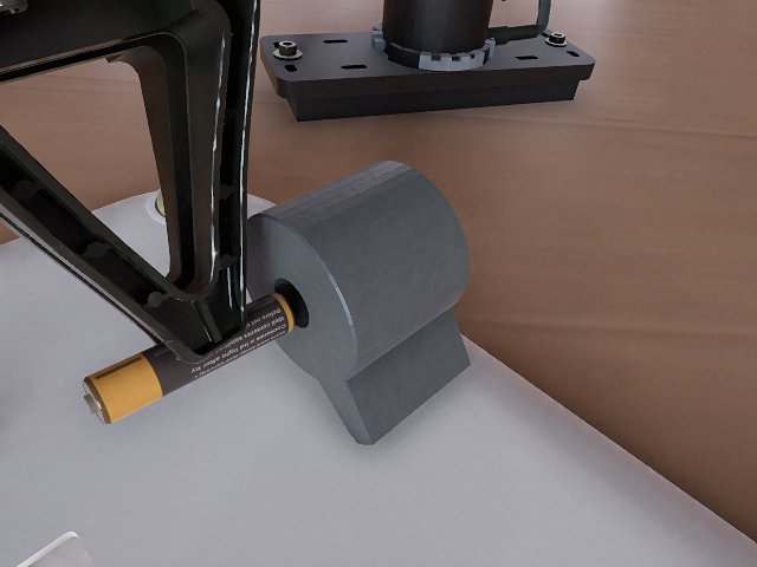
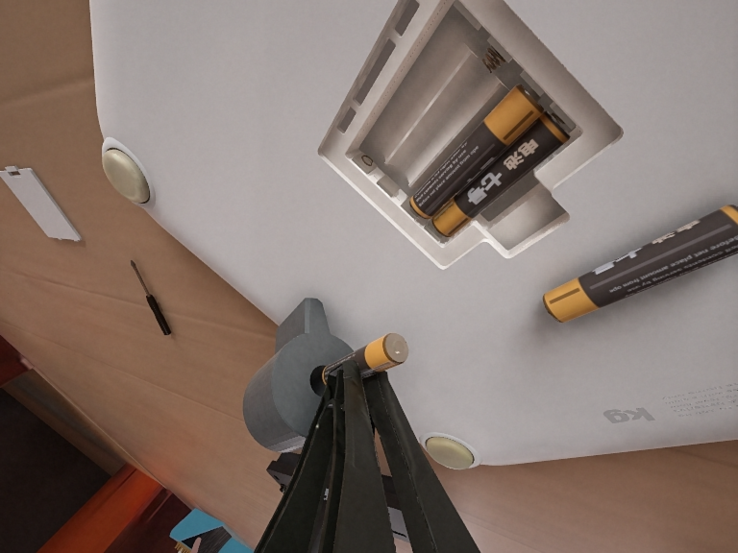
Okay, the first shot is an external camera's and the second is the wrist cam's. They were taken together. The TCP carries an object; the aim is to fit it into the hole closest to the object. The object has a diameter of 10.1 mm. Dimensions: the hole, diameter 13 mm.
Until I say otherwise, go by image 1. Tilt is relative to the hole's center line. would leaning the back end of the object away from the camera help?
yes

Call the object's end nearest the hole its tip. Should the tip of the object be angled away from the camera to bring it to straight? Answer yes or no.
no

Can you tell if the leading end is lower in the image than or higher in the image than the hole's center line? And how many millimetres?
0.7 mm lower

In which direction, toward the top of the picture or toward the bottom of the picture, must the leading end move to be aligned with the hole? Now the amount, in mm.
0.7 mm up

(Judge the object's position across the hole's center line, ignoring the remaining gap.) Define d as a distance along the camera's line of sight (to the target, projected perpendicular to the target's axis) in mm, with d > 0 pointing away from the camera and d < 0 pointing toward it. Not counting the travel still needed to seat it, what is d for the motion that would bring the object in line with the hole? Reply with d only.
-3.4

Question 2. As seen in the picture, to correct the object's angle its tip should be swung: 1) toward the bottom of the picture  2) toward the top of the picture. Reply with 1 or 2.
2
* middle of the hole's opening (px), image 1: (291, 303)
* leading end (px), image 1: (283, 310)
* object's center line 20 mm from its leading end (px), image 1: (206, 348)
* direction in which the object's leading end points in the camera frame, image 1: [0.72, -0.37, 0.58]
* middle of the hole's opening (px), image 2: (324, 380)
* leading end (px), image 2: (332, 376)
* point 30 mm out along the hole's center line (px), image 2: (364, 357)
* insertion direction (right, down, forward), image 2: [-0.56, 0.50, 0.65]
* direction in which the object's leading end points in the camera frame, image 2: [-0.56, 0.45, 0.70]
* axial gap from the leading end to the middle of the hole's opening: 1.1 mm
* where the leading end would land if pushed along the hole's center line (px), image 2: (331, 377)
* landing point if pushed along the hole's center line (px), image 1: (287, 308)

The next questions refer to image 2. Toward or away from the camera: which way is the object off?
Away from the camera

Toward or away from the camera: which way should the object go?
Toward the camera
